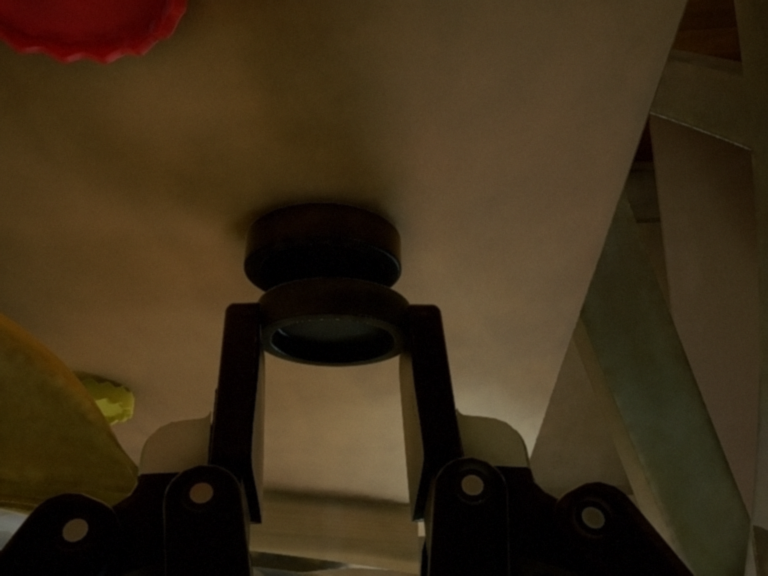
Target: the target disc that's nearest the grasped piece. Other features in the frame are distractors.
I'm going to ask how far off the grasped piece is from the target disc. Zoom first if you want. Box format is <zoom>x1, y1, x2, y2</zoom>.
<zoom>220, 200, 490, 470</zoom>
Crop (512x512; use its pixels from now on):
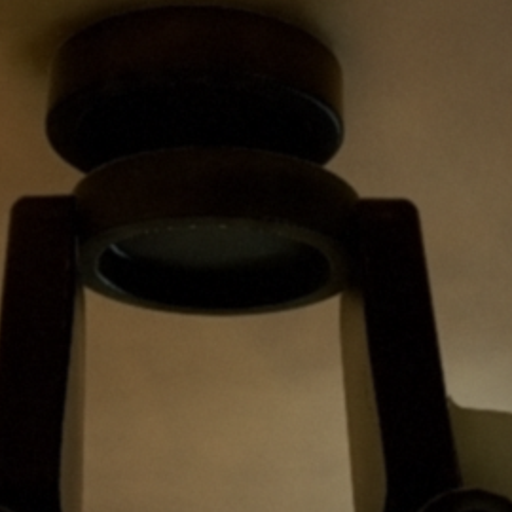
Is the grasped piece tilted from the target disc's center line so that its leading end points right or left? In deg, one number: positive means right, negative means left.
1
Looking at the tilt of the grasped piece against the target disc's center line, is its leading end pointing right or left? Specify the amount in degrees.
1 degree right
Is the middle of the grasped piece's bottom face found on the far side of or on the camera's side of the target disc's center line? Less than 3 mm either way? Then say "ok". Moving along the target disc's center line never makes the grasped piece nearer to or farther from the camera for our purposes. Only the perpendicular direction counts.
Far side
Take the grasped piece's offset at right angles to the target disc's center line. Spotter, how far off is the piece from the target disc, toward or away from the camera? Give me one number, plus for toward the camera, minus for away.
-6.3 mm
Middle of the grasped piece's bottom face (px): (216, 205)
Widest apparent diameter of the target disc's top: 299 px
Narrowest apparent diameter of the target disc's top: 129 px
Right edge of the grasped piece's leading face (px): (362, 209)
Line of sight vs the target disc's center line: 64 degrees
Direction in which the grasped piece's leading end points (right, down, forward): [0.00, -0.91, 0.41]
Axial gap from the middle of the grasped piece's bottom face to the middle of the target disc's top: 4.8 mm
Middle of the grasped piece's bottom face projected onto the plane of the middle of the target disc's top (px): (217, 165)
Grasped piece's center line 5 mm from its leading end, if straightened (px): (215, 248)
